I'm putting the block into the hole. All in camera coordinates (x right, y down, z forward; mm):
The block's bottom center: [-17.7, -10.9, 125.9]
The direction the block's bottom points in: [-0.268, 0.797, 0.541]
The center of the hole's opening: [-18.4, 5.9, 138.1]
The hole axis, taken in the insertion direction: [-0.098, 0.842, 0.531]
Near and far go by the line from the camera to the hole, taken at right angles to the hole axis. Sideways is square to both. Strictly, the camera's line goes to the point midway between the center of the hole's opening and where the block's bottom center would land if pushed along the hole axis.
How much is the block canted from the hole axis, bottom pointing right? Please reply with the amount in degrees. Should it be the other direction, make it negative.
-9.7
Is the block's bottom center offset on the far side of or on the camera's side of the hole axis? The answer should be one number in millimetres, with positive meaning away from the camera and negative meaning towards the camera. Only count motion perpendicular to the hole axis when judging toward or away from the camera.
-1.2
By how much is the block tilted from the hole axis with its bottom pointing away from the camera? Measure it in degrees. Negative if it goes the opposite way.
+2.8
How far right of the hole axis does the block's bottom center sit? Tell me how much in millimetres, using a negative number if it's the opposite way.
-1.5
